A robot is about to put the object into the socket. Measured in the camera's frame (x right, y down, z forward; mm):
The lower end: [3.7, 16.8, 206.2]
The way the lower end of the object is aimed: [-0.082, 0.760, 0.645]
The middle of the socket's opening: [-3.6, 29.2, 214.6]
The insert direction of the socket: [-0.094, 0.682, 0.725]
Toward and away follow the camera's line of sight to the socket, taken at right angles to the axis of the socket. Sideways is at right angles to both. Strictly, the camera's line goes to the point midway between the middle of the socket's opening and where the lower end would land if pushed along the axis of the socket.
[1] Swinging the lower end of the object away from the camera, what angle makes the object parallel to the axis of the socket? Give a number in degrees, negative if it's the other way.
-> 6

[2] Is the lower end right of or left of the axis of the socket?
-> right

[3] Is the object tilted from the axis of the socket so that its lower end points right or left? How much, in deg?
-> right, 1 degree

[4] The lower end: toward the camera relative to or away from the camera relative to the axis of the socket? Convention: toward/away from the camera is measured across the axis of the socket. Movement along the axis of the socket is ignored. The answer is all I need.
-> away
